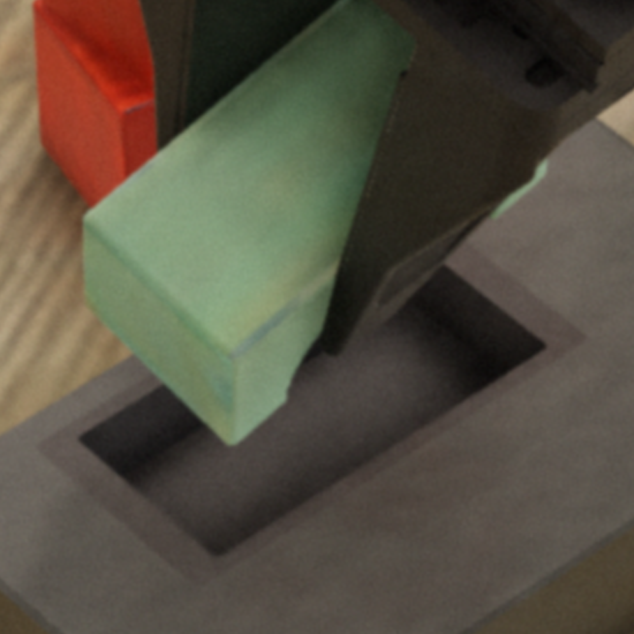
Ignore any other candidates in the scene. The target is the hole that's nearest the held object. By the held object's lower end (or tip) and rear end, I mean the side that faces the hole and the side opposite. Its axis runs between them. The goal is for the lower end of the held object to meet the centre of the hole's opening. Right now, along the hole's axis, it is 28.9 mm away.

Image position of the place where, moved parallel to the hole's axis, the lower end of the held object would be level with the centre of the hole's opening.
[321, 386]
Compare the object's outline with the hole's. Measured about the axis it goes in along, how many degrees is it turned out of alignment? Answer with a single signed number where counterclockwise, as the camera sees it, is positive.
+3 degrees
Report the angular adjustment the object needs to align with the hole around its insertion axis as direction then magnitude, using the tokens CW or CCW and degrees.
CW 3
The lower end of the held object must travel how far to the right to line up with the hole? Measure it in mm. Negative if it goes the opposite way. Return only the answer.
-1
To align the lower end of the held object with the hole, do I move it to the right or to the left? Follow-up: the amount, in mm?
Left, 1 mm
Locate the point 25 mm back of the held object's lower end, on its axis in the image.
[318, 161]
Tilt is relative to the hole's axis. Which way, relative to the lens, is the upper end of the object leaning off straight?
Toward the lens
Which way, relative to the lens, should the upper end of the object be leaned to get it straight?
Away from the lens
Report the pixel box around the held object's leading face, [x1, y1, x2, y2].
[82, 35, 548, 450]
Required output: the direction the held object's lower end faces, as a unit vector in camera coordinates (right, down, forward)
[-0.05, 0.42, 0.90]
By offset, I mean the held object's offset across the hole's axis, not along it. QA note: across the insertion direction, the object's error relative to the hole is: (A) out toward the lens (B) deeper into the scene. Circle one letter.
B
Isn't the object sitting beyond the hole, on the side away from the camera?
Yes
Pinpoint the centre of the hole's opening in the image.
[314, 392]
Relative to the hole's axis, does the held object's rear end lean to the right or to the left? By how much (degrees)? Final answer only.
Right, 1°
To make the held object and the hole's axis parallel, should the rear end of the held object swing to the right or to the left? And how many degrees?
Left, 1°
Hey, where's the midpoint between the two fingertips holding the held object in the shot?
[272, 248]
